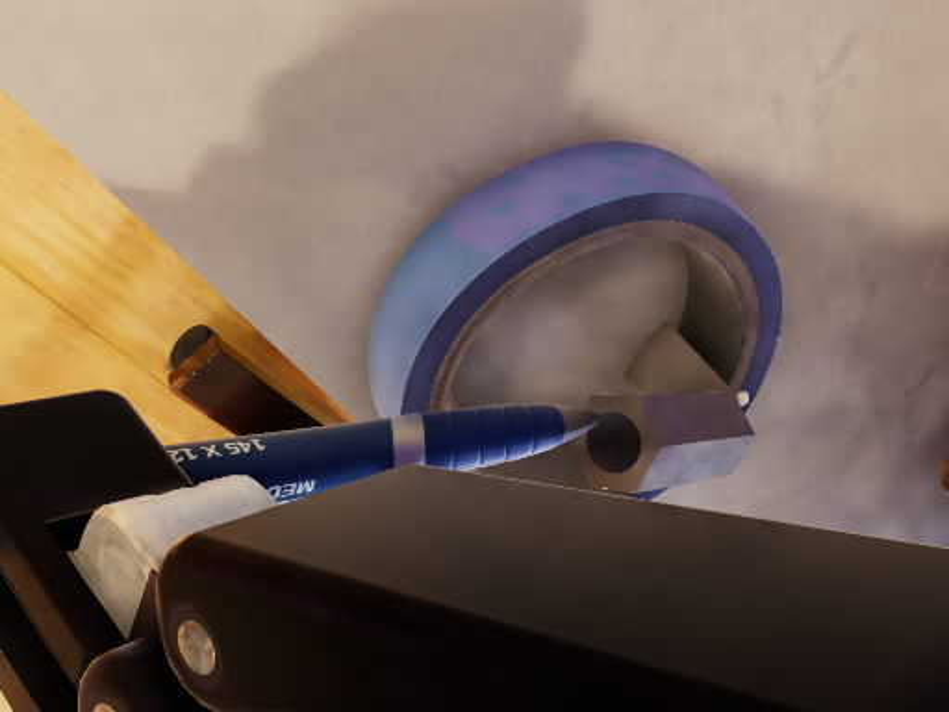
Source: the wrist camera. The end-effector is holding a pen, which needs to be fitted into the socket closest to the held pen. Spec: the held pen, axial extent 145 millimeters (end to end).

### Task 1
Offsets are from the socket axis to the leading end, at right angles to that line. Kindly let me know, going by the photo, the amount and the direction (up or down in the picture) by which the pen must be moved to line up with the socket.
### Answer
Down, 5 mm
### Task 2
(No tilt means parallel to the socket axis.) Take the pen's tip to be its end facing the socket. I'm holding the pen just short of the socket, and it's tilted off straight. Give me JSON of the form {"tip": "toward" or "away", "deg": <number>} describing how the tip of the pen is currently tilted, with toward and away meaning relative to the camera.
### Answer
{"tip": "toward", "deg": 4}
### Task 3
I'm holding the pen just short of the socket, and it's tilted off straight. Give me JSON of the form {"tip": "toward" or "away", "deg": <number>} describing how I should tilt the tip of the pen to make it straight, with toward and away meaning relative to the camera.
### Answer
{"tip": "away", "deg": 4}
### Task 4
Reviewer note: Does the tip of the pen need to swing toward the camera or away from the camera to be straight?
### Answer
The tip needs to swing 4° away from the camera.
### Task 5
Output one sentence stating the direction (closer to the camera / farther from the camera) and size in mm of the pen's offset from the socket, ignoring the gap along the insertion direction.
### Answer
The pen is 2 mm farther from the camera.
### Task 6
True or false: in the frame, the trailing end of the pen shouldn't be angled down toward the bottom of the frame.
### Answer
True
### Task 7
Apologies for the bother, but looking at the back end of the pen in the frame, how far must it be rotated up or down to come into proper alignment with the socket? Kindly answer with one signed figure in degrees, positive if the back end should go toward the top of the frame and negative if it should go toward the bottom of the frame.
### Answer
+3°
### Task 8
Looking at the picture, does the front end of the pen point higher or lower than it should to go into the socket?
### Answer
higher
